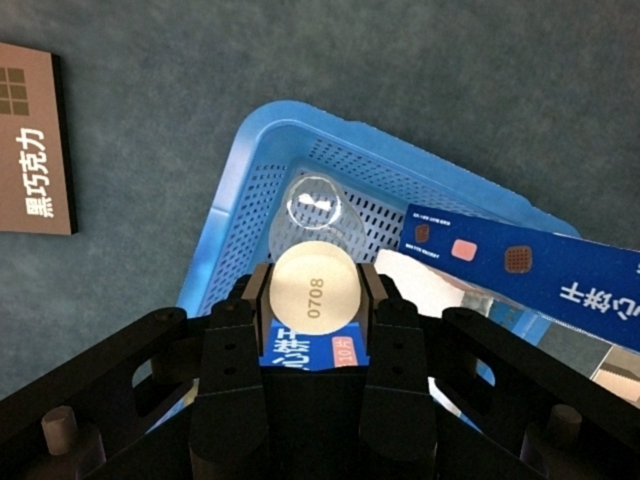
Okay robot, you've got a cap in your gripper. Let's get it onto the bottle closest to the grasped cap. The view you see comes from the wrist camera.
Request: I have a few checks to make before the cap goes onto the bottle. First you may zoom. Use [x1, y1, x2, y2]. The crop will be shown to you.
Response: [210, 170, 380, 340]
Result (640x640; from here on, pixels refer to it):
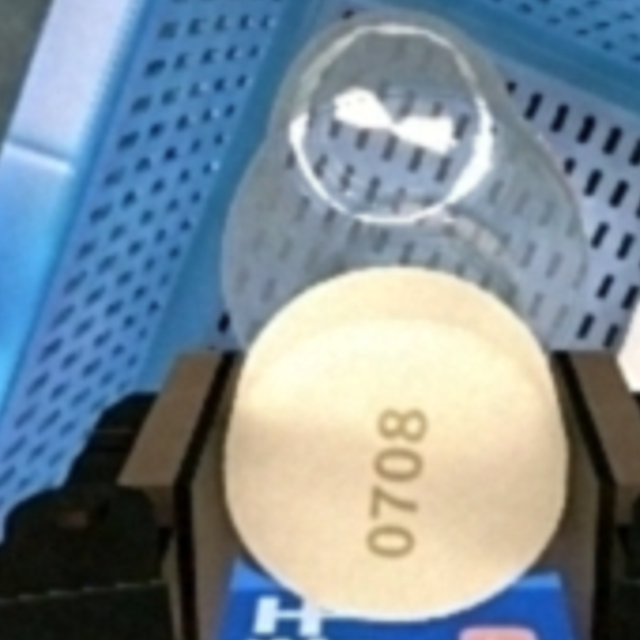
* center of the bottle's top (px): (411, 338)
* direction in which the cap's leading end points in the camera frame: [-0.01, -0.39, 0.92]
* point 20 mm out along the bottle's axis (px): (415, 391)
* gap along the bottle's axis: 32.4 mm
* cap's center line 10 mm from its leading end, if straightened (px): (397, 442)
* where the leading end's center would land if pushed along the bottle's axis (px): (393, 318)
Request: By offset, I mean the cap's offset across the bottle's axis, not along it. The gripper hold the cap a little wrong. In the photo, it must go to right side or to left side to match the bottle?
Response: Right side
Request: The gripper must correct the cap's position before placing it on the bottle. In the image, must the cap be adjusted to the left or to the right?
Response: To the right
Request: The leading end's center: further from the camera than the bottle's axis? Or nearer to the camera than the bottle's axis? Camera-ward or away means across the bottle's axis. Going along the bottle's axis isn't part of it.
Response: nearer
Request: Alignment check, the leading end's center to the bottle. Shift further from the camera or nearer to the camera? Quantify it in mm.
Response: 2.9 mm further
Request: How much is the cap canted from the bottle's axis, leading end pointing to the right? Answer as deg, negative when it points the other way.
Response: 1
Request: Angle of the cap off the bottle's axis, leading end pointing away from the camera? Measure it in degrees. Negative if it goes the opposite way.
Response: -7
